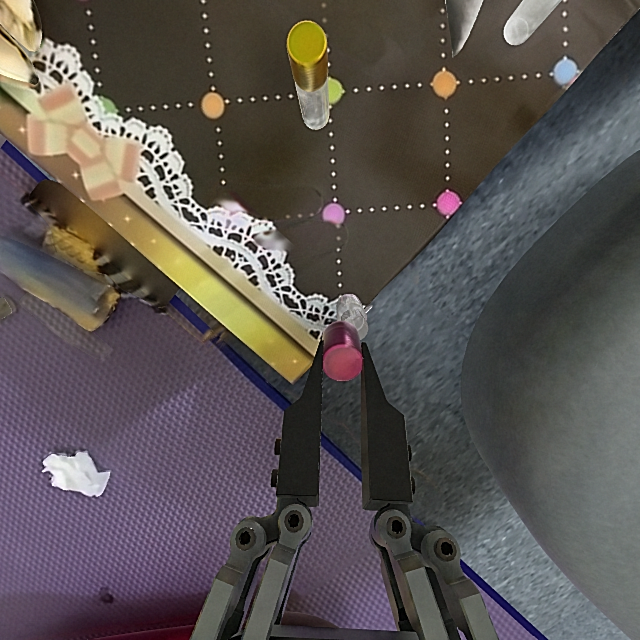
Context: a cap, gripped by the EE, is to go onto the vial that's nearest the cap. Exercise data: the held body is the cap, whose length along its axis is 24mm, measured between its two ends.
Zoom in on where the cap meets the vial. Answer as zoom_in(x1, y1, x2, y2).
zoom_in(290, 280, 400, 390)
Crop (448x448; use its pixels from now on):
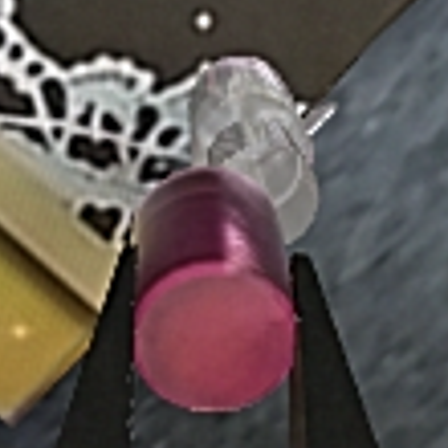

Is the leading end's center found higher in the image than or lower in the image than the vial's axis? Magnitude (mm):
Lower, 3.1 mm

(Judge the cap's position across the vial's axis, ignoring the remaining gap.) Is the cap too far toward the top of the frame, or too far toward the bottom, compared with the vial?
Too far toward the bottom

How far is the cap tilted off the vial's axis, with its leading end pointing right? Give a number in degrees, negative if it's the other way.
-1

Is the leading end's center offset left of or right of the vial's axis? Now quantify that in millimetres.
Left, 6.8 mm

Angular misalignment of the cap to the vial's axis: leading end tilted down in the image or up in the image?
Up

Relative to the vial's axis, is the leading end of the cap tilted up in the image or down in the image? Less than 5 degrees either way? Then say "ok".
Up

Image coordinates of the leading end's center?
(206,234)

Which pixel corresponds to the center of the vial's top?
(264,197)

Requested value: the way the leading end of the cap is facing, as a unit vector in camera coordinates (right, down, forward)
[0.02, -0.39, 0.92]

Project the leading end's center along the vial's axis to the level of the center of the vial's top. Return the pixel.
(205,223)
